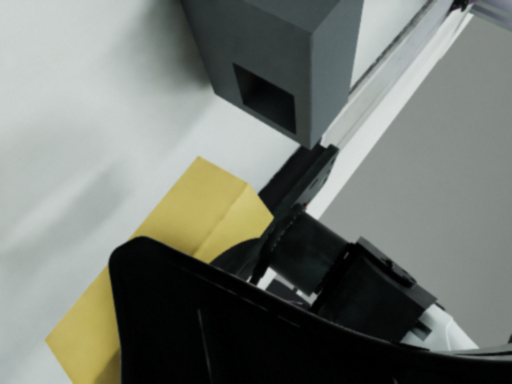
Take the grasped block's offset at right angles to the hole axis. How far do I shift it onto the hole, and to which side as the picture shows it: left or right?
12 mm to the left
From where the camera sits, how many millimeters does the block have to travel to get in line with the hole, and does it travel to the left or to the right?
12 mm, to the left
